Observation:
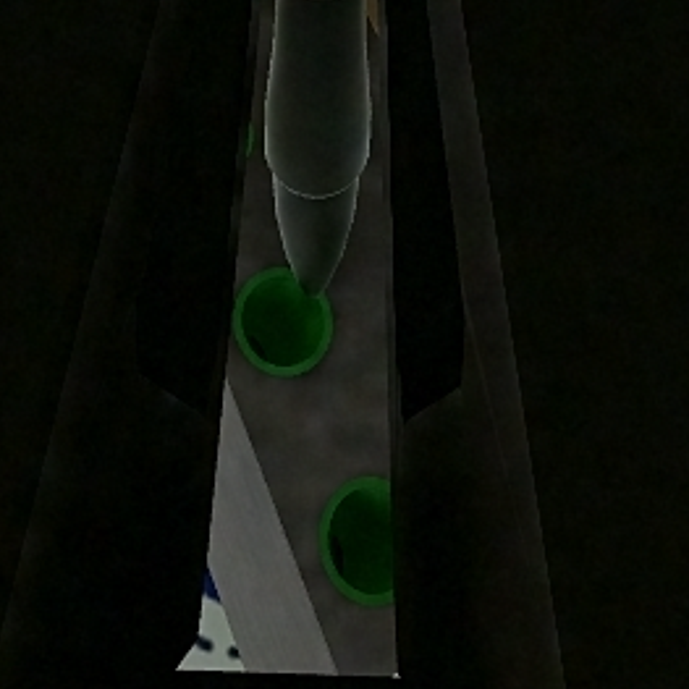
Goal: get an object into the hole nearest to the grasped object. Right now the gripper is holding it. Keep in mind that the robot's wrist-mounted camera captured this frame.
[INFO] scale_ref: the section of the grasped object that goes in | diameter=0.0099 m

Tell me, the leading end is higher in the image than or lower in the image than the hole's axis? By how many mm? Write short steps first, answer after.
Leading end at (312, 294), hole at (283, 320)
Gap along the axis ≈ 16.0 mm
Pushed straight in, it lands at (280, 323)
Its miss has a component of 3.0 px down in the image
Scale that way ≈ 7.17 px/mm
Offset = 3.0 / 7.17 = 0.4 mm
So: Lower, 0.4 mm
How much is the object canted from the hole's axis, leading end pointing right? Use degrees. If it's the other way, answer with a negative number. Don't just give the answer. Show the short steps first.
Leading end at (312, 294)
50 mm back along its center line: (318, 98)
If it were straight, that would be at (453, 167)
The difference has a component of 126.6 px left
At about 8.99 px/mm, that's 126.6 / 8.99 = 14.1 mm
Its tail end leans asin(14.1 / 50) = 16° that way, so its leading end points right
So: 16
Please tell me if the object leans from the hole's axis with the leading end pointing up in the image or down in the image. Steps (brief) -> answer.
Leading end at (312, 294)
50 mm back along its center line: (318, 98)
If it were straight, that would be at (453, 167)
The difference has a component of 61.8 px up in the image
At about 9.08 px/mm, that's 61.8 / 9.08 = 6.8 mm
Its tail end leans asin(6.8 / 50) = 8° that way, so its leading end points down in the image
So: Down
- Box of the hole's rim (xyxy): [241, 276, 324, 366]
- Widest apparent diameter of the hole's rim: 91 px
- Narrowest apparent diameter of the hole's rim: 82 px
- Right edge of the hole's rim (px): (324, 323)
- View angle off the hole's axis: 21°
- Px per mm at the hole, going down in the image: 7.2
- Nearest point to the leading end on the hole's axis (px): (315, 291)
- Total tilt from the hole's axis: 18°
